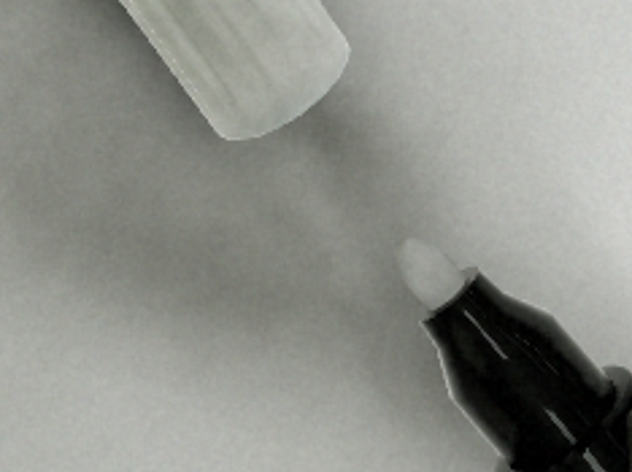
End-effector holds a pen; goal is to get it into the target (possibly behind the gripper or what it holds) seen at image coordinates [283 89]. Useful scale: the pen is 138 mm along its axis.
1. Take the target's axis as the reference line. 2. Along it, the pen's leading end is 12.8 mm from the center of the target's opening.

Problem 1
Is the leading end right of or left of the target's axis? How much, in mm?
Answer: 0.6 mm right
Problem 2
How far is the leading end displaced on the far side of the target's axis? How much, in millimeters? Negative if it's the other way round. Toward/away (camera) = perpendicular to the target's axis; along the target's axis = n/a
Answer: -9.9
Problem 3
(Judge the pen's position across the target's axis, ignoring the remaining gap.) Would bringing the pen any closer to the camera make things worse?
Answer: Yes
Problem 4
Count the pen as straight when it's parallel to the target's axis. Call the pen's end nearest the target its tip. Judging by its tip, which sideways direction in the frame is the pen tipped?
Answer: Left
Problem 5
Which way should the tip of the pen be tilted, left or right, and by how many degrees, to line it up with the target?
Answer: Right, 5.4 degrees
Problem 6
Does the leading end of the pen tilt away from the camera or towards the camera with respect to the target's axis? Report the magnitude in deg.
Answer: 15.3 deg away
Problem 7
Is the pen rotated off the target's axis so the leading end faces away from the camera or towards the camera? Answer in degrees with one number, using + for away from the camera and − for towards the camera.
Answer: +15.3
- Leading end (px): (400, 240)
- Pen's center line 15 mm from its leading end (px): (515, 371)
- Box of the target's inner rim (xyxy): [225, 43, 342, 135]
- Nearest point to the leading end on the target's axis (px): (362, 199)
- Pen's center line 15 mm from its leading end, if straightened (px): (490, 365)
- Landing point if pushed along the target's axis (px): (318, 124)
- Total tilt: 16.2 deg
